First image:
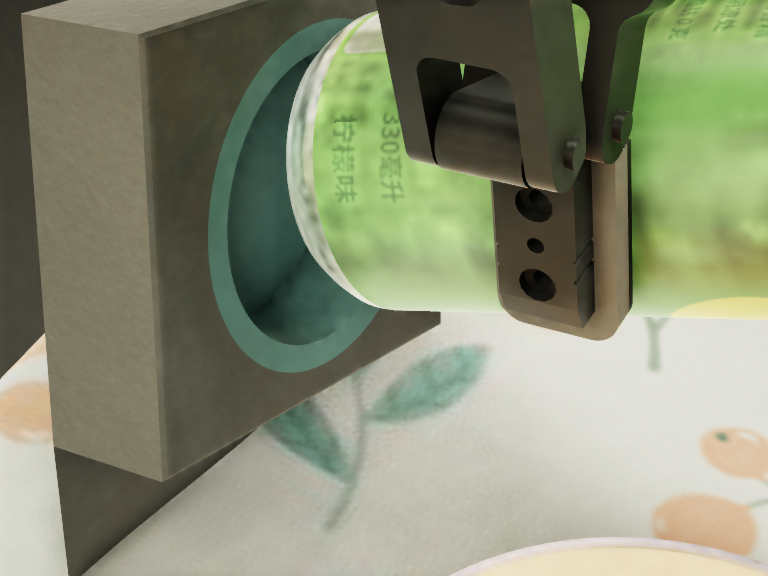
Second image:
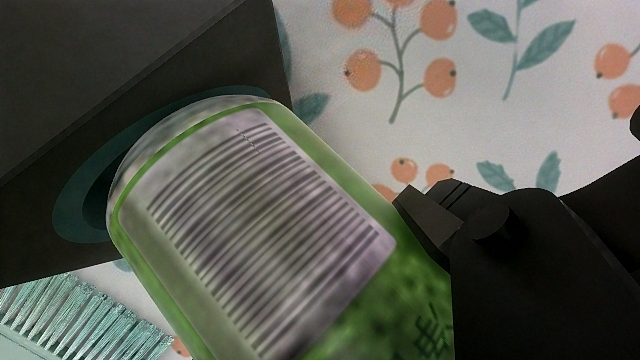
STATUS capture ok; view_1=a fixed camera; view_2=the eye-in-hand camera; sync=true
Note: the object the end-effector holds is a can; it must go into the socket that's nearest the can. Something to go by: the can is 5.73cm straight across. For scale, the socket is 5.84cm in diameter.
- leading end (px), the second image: (206, 163)
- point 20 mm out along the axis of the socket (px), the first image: (408, 216)
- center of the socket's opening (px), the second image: (190, 169)
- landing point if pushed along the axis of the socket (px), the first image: (340, 157)
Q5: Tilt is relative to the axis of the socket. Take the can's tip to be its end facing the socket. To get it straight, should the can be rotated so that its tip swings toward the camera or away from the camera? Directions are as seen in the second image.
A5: Toward the camera
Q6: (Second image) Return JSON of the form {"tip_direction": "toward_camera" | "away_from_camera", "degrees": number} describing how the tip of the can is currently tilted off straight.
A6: {"tip_direction": "away_from_camera", "degrees": 11}
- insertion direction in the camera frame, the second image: [-0.66, -0.75, 0.07]
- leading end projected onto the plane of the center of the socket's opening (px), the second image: (196, 152)
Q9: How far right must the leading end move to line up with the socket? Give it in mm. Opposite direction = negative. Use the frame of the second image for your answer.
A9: -4
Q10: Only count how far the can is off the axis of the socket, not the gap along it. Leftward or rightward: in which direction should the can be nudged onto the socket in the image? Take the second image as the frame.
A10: Leftward
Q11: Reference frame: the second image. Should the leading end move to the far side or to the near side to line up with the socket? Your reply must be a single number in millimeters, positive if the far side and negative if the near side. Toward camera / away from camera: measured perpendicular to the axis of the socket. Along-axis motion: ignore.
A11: 8
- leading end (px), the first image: (359, 160)
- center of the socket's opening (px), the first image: (322, 197)
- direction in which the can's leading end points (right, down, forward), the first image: [-0.83, -0.02, 0.56]
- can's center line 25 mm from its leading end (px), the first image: (470, 158)
